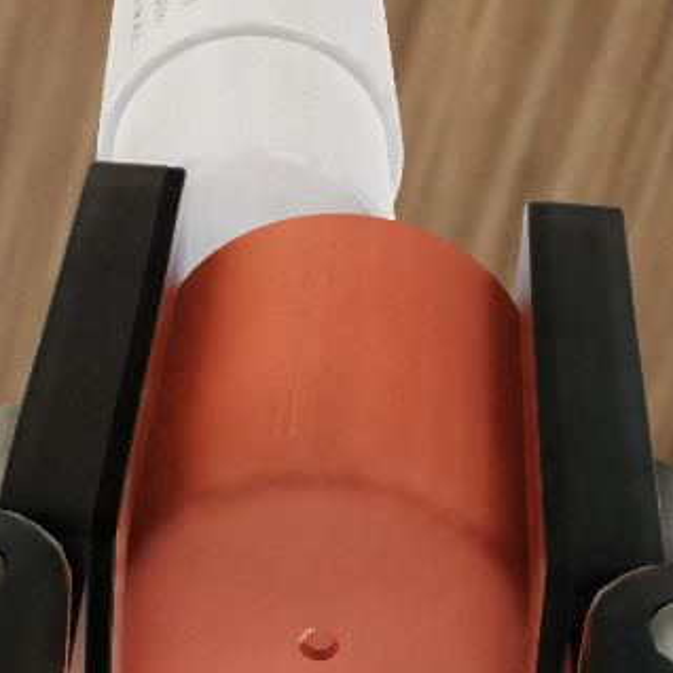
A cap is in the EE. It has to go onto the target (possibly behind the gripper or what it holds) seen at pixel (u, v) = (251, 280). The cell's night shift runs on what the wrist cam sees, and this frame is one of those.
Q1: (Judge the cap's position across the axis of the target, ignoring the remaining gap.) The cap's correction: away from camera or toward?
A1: Away from the camera.
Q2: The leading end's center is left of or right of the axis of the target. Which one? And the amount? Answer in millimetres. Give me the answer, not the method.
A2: 6 mm right
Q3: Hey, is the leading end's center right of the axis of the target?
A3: yes
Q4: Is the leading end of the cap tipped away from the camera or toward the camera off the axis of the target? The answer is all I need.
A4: toward
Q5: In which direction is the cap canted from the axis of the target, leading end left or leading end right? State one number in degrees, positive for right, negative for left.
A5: +6
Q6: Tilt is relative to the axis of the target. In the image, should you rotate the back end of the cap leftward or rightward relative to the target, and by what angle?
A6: Rightward, 6°
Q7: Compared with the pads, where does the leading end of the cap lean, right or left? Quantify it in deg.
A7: 1° right
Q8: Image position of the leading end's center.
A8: (344, 376)
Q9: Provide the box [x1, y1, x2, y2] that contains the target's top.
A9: [100, 147, 400, 408]
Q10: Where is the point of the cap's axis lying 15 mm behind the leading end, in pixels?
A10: (330, 522)
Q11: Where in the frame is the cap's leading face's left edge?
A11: (152, 375)
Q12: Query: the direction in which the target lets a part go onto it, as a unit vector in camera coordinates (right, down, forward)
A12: [-0.05, -0.32, 0.95]
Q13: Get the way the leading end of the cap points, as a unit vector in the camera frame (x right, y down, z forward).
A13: [0.06, -0.37, 0.93]
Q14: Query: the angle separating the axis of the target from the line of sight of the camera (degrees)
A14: 31
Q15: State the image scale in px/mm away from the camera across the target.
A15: 11.4
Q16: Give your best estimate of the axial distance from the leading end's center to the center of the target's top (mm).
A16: 19
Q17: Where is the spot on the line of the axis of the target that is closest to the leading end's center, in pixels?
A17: (253, 426)
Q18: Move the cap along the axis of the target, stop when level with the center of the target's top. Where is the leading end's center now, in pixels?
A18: (333, 235)
